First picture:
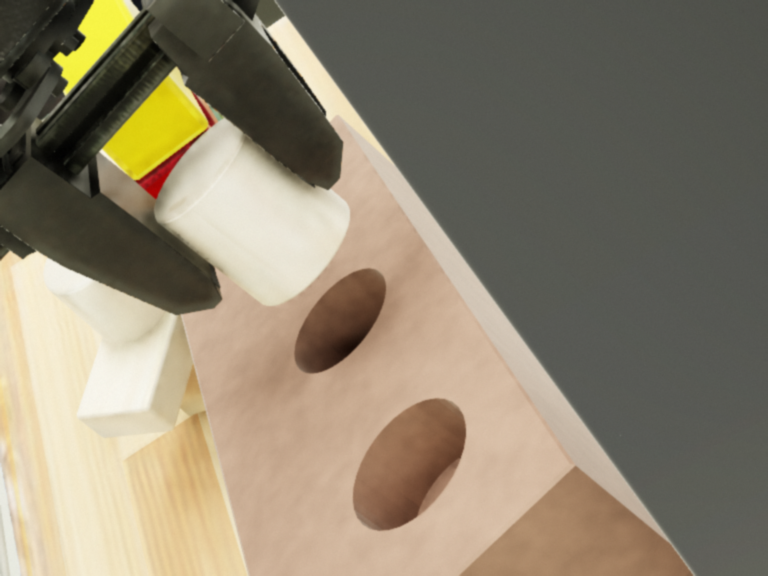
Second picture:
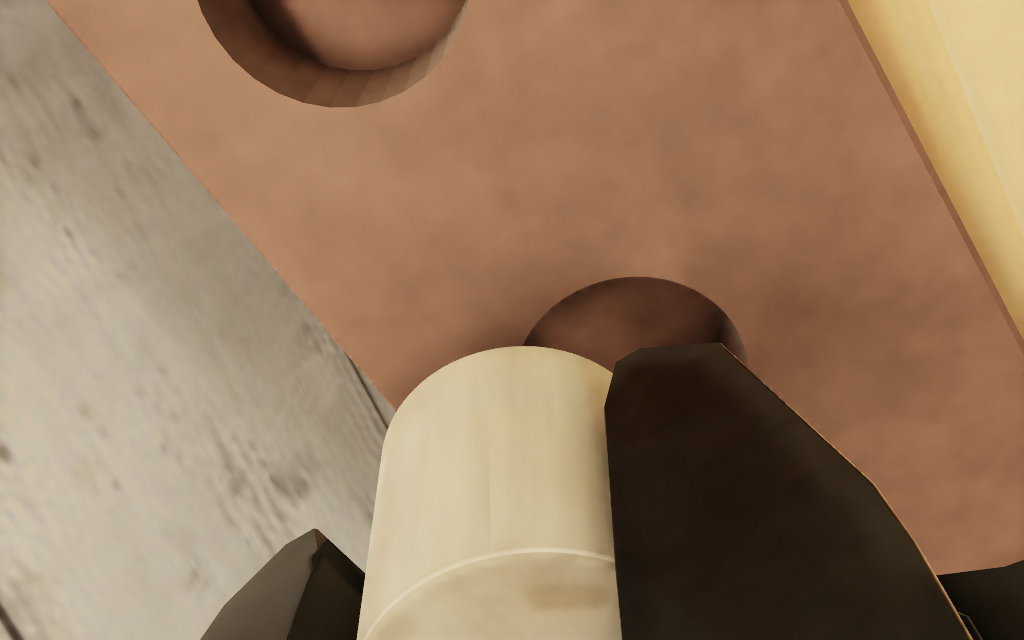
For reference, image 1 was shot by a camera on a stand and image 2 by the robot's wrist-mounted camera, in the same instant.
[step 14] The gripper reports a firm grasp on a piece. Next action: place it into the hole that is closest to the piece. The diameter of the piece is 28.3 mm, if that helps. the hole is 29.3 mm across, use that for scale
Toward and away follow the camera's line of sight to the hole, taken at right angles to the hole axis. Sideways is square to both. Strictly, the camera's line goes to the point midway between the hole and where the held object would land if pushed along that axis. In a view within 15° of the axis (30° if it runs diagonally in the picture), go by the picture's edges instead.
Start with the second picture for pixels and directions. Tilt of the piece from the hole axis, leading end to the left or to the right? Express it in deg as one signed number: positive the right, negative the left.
-1

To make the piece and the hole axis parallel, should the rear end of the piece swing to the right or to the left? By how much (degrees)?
1° left

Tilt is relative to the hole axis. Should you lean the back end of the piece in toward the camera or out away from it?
toward

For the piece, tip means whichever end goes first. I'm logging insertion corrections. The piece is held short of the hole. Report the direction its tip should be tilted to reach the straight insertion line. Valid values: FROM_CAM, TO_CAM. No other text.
FROM_CAM

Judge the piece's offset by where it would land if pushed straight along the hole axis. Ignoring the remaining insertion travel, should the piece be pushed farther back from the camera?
Yes.

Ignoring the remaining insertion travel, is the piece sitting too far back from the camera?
No.
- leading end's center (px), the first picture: (304, 253)
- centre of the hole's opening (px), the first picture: (339, 320)
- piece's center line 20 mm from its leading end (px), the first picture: (235, 196)
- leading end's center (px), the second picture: (520, 464)
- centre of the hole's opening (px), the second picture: (630, 383)
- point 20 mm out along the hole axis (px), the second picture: (650, 475)
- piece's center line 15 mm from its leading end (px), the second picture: (527, 562)
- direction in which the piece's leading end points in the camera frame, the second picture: [-0.03, -0.47, 0.88]
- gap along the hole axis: 24.0 mm
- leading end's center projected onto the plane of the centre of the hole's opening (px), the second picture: (518, 353)
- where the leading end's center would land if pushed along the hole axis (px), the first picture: (379, 314)
